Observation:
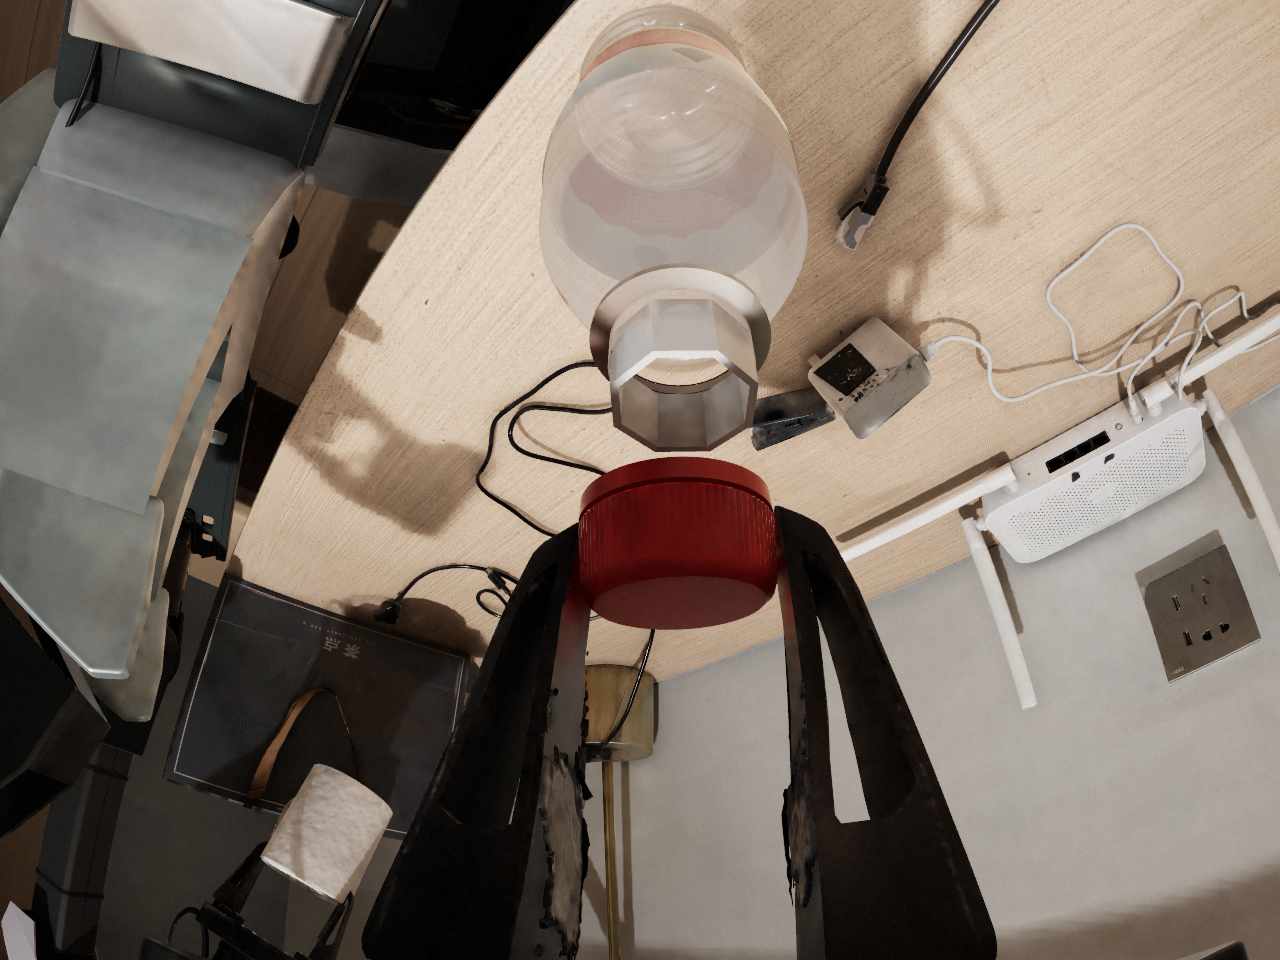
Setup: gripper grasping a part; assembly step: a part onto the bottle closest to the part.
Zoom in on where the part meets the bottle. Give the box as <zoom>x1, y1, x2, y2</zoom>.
<zoom>480, 260, 930, 710</zoom>
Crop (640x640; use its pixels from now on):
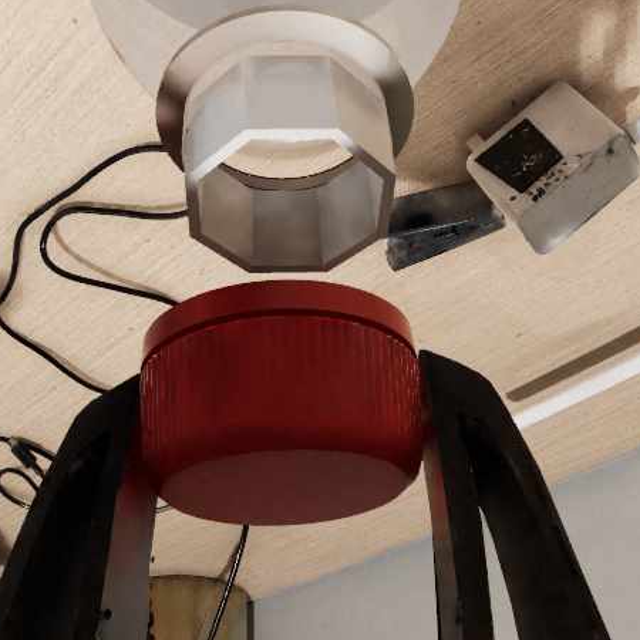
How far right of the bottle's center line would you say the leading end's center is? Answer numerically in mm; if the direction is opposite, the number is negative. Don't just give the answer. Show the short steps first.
Leading end at [277, 349], bottle at [290, 207]
Gap along the axis ≈ 14.0 mm
Pushed straight on, it lands at [274, 255]
Its miss has a component of 17.4 px left
Scale that way ≈ 8.38 px/mm
Offset = 17.4 / 8.38 = 2.1 mm
=> -2.1
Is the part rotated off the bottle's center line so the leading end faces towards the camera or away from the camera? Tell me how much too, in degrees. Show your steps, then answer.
Leading end at [277, 349]
10 mm back along its center line: [281, 431]
If it were straight, that would be at [280, 426]
The difference has a component of 6.2 px away from the camera
At about 4.56 px/mm, that's 6.2 / 4.56 = 1.4 mm
Its tail end leans asin(1.4 / 10) = 8° that way, so its leading end points towards the camera
=> towards, 8°
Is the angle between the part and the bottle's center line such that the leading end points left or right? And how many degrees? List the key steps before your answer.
Leading end at [277, 349]
10 mm back along its center line: [281, 431]
If it were straight, that would be at [280, 426]
The difference has a component of 1.3 px right
At about 9.26 px/mm, that's 1.3 / 9.26 = 0.1 mm
Its tail end leans asin(0.1 / 10) = 1° that way, so its leading end points left
=> left, 1°
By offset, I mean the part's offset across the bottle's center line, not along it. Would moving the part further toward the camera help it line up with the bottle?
Yes
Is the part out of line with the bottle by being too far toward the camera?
No
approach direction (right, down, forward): [0.01, -0.80, 0.60]
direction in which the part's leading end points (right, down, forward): [-0.02, -0.87, 0.49]
